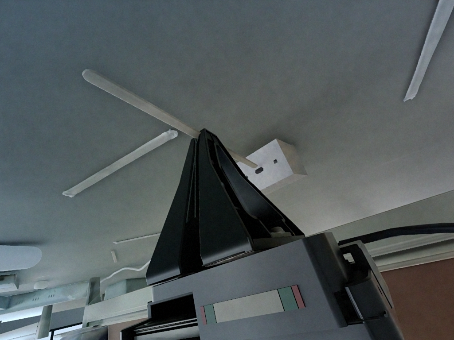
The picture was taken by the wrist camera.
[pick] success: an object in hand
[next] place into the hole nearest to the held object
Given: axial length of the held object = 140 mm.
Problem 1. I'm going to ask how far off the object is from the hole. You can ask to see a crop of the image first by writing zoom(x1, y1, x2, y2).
zoom(190, 120, 290, 220)
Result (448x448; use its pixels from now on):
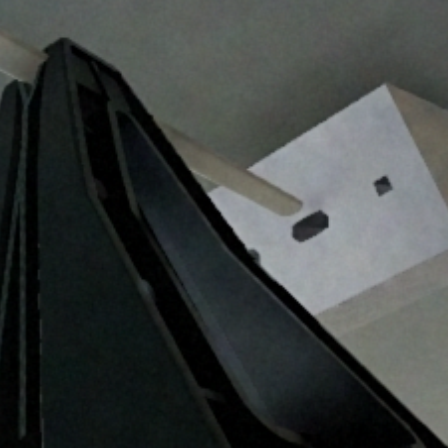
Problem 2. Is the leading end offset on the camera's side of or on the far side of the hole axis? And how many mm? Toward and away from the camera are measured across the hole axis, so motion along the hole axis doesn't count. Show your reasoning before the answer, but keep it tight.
Leading end at (295, 211), hole at (309, 226)
Gap along the axis ≈ 3.8 mm
Pushed straight in, it lands at (304, 212)
Its miss has a component of 7.2 px away from the camera
Scale that way ≈ 4.43 px/mm
Offset = 7.2 / 4.43 = 1.6 mm
Answer: far side, 1.6 mm
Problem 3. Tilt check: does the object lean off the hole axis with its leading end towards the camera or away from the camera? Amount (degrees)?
towards, 1°
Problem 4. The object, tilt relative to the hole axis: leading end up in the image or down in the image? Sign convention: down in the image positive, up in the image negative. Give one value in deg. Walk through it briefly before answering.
Leading end at (295, 211)
50 mm back along its center line: (155, 133)
If it were straight, that would be at (151, 194)
The difference has a component of 61.2 px up in the image
At about 6.31 px/mm, that's 61.2 / 6.31 = 9.7 mm
Its rear end leans asin(9.7 / 50) = 11° that way, so its leading end points down in the image
Answer: 11
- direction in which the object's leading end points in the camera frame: [0.56, 0.24, 0.79]
